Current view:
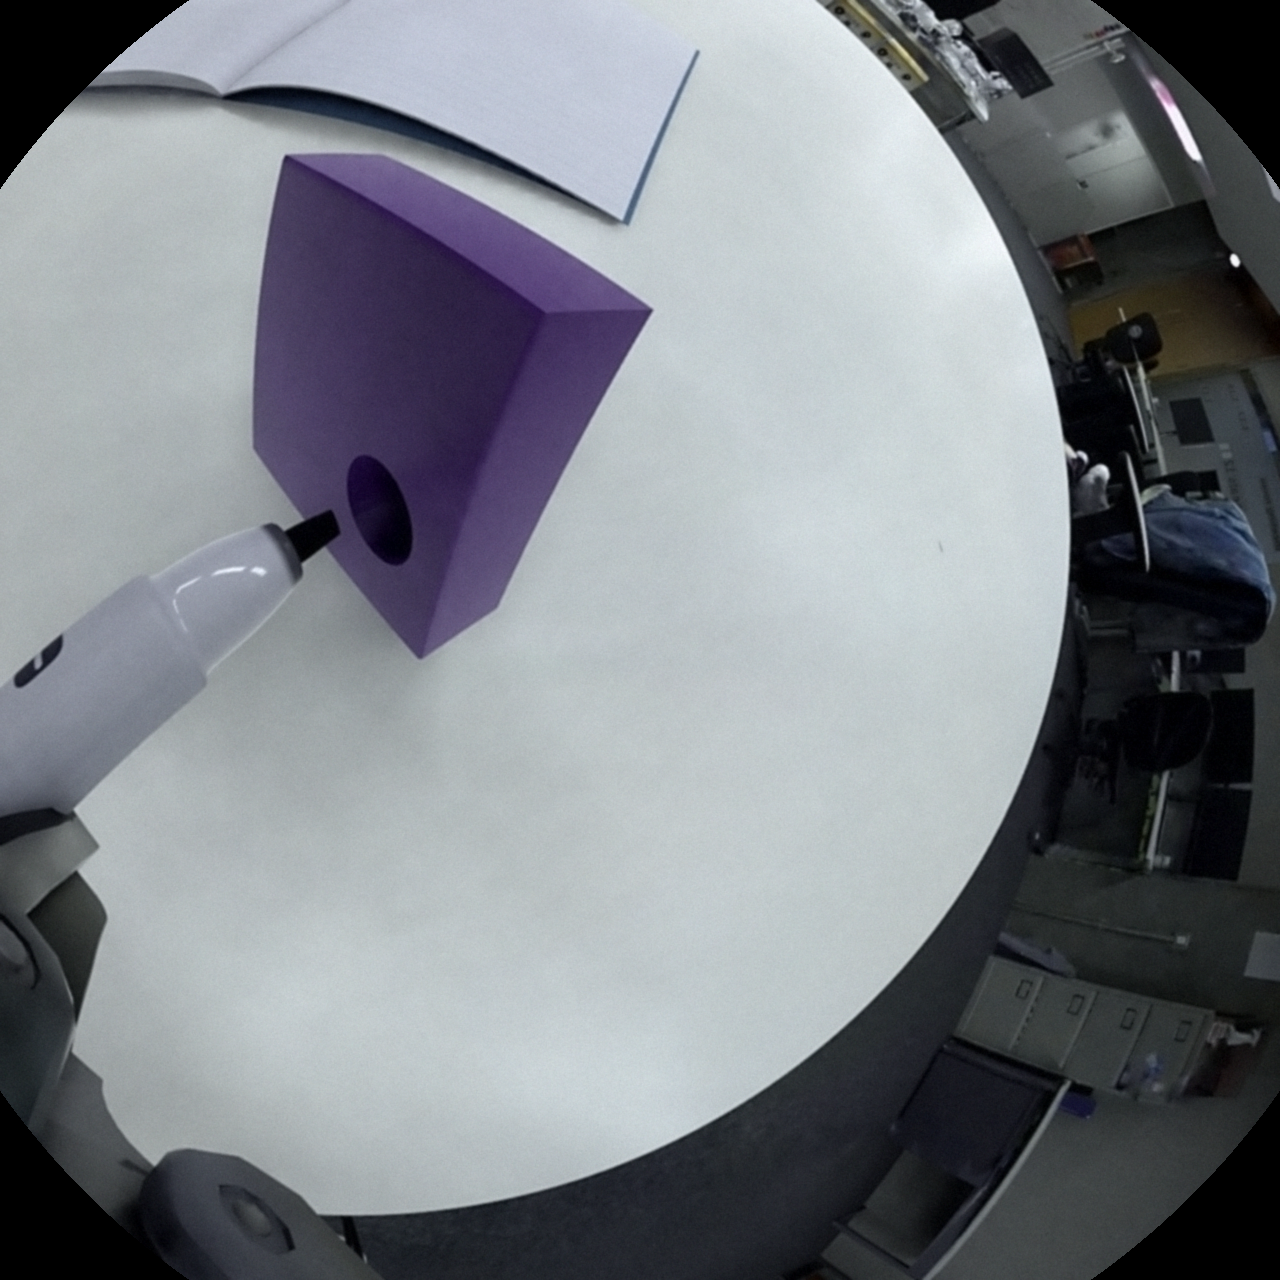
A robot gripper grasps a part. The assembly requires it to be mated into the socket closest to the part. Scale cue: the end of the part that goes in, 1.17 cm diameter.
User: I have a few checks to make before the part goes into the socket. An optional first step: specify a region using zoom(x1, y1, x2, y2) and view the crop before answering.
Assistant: zoom(0, 290, 510, 800)
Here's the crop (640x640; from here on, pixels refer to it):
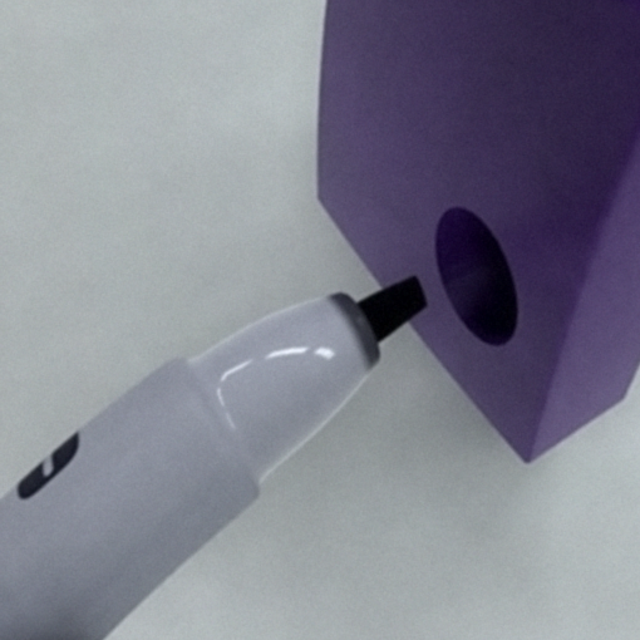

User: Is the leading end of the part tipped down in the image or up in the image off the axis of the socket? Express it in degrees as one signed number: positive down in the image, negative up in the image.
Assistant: -5

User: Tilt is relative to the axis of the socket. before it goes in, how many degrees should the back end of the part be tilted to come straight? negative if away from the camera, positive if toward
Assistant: +3°

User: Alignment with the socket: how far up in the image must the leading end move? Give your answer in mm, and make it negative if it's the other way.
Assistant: -1.3

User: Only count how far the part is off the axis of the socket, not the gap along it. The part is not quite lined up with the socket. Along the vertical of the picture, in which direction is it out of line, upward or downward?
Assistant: Upward

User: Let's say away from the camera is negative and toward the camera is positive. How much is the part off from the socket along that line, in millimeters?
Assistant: -2.2 mm

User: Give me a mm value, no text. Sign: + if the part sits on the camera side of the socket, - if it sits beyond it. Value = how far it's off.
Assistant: -2.2

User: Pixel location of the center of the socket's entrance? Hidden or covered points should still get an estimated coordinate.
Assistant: [473, 278]

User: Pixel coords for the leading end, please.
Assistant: [425, 287]

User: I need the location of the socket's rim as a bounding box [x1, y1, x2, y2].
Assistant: [435, 207, 517, 346]

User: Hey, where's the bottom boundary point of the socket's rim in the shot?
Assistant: [501, 345]

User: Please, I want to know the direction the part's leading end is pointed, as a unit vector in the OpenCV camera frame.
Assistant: [0.55, -0.56, 0.62]

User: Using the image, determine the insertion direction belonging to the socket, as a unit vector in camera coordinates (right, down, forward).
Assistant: [0.53, -0.49, 0.69]

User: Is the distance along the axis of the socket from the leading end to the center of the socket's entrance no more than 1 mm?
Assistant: no

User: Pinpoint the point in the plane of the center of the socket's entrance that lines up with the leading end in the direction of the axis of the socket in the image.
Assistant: [461, 271]
